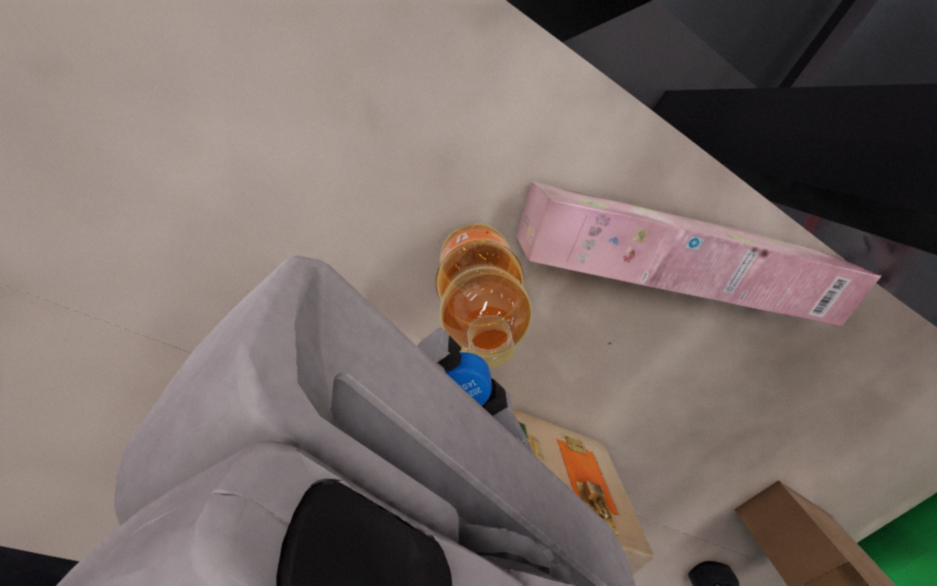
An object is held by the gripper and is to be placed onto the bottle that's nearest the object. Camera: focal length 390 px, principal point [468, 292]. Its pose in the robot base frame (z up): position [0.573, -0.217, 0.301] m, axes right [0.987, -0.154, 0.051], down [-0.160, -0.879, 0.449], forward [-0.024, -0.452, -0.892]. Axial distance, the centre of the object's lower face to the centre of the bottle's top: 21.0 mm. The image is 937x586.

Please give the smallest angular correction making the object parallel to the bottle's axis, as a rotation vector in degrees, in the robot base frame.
[1, 1, 0]

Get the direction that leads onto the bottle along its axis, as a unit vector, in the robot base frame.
[0.00, 0.00, -1.00]

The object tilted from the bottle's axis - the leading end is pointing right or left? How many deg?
Right, 1.2°

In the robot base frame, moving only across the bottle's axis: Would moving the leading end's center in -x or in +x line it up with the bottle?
+x

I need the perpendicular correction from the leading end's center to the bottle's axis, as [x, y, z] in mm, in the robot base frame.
[16.8, 1.8, 0.0]

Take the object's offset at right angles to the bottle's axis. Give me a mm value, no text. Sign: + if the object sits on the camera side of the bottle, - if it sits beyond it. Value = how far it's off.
-2.6

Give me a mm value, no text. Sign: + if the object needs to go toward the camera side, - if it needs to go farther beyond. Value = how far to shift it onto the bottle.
2.6

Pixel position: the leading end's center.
[463, 373]

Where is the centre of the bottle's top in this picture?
[490, 343]

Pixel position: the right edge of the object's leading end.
[490, 370]

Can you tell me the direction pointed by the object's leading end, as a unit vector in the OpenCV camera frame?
[-0.03, -0.44, 0.90]

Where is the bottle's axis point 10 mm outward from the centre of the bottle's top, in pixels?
[492, 353]

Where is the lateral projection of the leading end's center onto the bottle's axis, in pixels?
[494, 365]

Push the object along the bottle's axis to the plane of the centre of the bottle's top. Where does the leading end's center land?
[462, 350]
